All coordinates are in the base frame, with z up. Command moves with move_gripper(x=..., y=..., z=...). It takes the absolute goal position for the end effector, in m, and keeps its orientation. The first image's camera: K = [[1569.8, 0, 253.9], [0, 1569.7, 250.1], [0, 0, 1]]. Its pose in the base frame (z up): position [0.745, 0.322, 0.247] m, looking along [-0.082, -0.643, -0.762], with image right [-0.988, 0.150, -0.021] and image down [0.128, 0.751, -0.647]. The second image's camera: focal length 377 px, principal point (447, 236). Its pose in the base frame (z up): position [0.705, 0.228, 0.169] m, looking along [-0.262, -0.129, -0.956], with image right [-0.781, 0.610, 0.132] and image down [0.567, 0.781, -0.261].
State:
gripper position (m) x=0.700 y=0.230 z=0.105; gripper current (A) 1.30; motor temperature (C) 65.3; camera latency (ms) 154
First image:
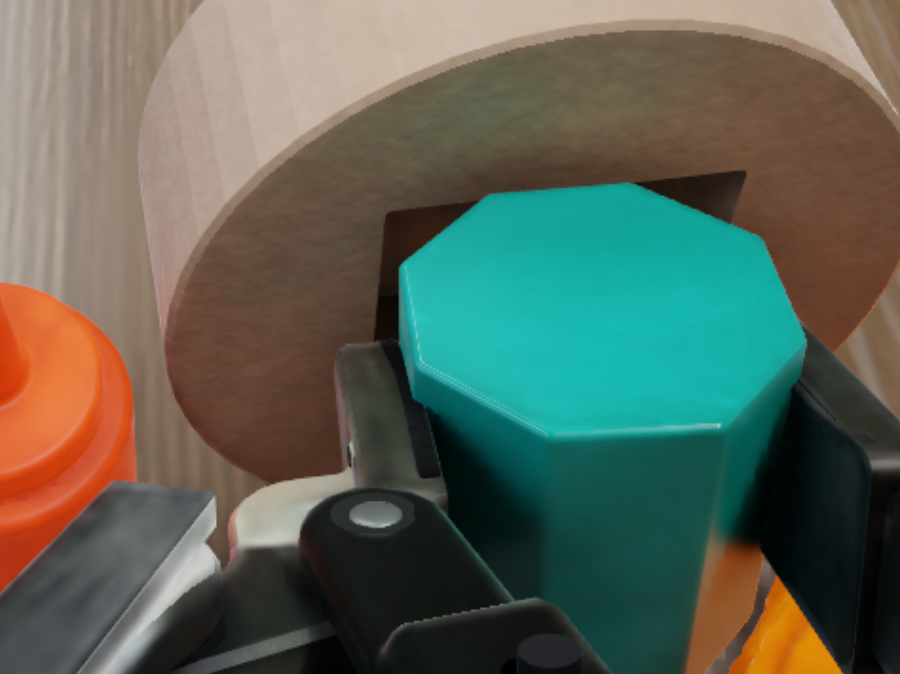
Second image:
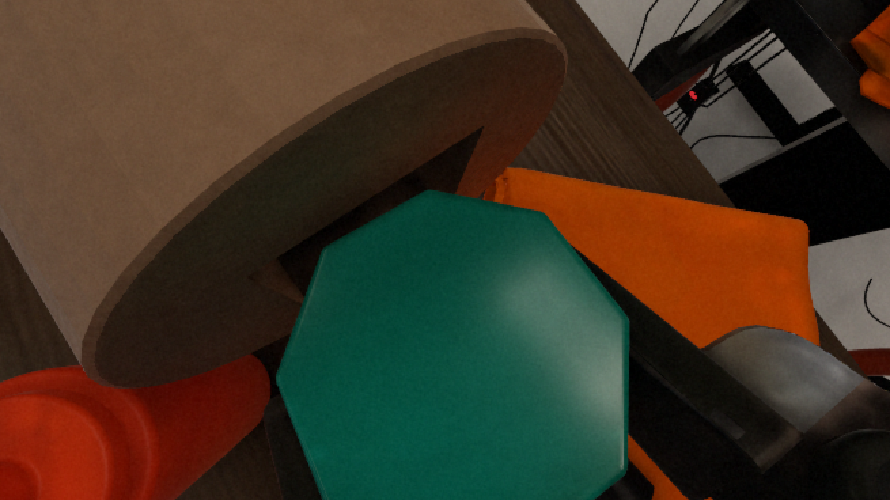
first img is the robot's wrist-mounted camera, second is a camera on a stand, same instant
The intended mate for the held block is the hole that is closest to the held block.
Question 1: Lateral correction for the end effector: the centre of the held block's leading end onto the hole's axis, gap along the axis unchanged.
move_gripper(x=0.697, y=0.230, z=0.096)
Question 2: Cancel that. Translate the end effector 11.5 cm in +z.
move_gripper(x=0.700, y=0.230, z=0.220)
